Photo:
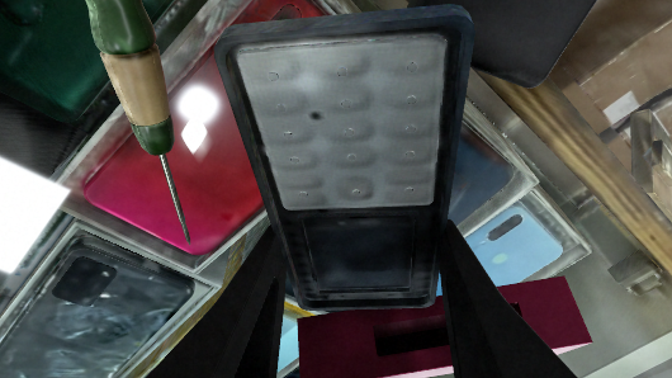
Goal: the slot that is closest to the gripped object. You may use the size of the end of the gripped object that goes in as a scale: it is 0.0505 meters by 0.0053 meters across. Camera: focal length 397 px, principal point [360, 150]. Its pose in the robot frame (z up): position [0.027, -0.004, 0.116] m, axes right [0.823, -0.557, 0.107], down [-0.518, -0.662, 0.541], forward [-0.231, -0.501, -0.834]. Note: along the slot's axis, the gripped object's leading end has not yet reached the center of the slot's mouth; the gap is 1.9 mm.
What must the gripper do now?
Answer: Swing the gripped object's back end 13° toward the bottom of the picture, pivoting on its leading end. Roll it 8° anticlockwise, as seen from its back end. Shift the gripped object 31 mm to the right and 9 mm toward the bottom of the picture. Then slide it straight in.

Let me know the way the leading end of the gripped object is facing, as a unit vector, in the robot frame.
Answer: [-0.48, -0.86, -0.17]

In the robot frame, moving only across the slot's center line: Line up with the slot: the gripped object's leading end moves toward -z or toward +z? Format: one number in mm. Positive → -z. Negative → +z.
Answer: -12

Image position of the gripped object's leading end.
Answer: [366, 303]

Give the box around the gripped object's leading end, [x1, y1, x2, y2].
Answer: [302, 295, 430, 311]

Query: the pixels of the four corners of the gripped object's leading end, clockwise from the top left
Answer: [304, 298], [429, 295], [430, 308], [302, 311]

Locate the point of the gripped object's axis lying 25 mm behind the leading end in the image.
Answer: [362, 268]

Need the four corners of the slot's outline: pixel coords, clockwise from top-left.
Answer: [372, 325], [518, 302], [528, 331], [377, 356]

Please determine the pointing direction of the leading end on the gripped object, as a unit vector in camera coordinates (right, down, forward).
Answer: [0.06, 0.73, 0.68]

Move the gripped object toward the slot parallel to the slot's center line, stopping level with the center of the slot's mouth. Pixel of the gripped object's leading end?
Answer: [366, 304]
